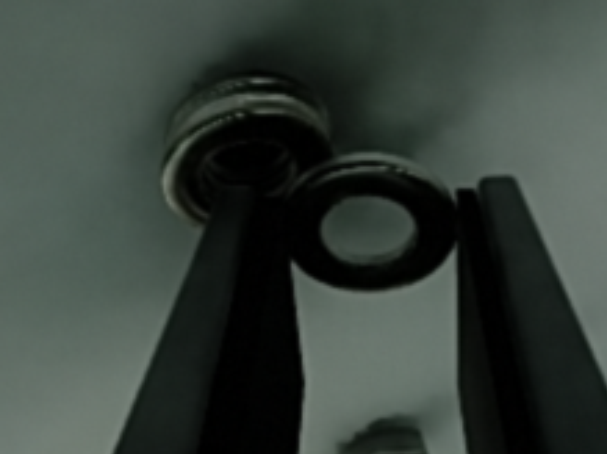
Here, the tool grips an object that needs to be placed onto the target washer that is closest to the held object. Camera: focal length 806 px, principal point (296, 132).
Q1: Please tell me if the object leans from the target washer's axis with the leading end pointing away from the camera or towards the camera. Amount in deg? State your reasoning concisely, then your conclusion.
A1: If it were straight, the object would be seen about 50° from end-on
It's seen about 42° from end-on
Its rear end leans 50 - 42 = 8° towards the camera, so its leading end points away from the camera
Answer: 8° away
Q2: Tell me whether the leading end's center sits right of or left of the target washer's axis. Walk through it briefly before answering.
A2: Leading end at (367, 221), target washer at (249, 178)
Gap along the axis ≈ 5.4 mm
Pushed straight on, it lands at (356, 187)
Its miss has a component of 100.7 px right
Scale that way ≈ 8.74 px/mm
Offset = 100.7 / 8.74 = 11.5 mm
Answer: right
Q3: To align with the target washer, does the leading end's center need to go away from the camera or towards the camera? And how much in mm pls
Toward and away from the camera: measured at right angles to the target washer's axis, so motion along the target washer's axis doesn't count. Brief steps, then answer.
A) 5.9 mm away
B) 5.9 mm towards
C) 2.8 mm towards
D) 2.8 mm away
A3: Leading end at (367, 221), target washer at (249, 178)
Gap along the axis ≈ 5.4 mm
Pushed straight on, it lands at (356, 187)
Its miss has a component of 36.0 px away from the camera
Scale that way ≈ 6.06 px/mm
Offset = 36.0 / 6.06 = 5.9 mm
Answer: B
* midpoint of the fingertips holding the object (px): (371, 292)
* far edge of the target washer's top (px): (268, 233)
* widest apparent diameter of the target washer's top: 176 px
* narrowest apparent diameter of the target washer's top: 124 px
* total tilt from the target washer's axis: 15°
